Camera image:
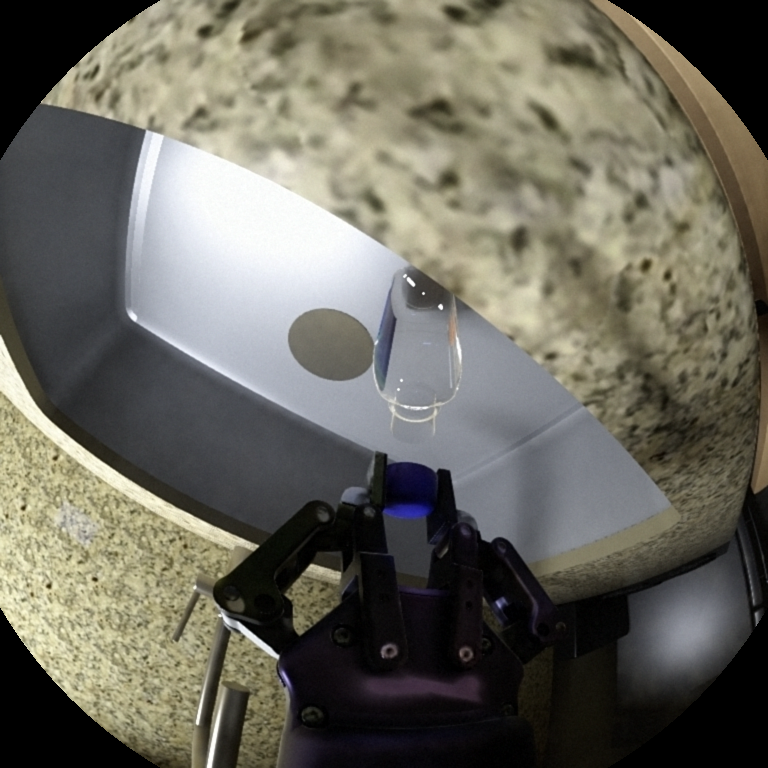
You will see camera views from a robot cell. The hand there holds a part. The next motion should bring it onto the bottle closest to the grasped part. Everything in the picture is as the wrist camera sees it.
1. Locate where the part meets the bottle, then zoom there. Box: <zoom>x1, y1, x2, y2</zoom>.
<zoom>320, 340, 510, 530</zoom>
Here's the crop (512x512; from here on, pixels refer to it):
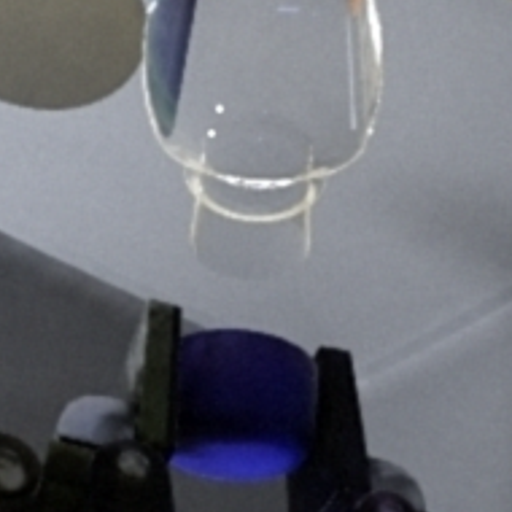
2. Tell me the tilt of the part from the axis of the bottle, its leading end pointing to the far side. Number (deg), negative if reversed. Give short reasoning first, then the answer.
If it were straight, the part would be seen about 61° from end-on
It's seen about 62° from end-on
Its tail end leans 62 - 61 = 1° to the far side, so its leading end points to the near side
Final answer: -1
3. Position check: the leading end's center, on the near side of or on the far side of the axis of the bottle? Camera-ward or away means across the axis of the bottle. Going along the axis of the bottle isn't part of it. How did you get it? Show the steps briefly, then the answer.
Leading end at (238, 367), bottle at (254, 181)
Gap along the axis ≈ 46.8 mm
Pushed straight on, it lands at (254, 188)
Its miss has a component of 7.2 px to the far side
Scale that way ≈ 2.88 px/mm
Offset = 7.2 / 2.88 = 2.5 mm
Final answer: Far side
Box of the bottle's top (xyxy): [189, 135, 320, 222]
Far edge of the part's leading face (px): (235, 401)
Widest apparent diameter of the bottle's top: 130 px
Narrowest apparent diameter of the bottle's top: 87 px
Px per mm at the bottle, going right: 4.4
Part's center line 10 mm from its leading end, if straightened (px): (234, 413)
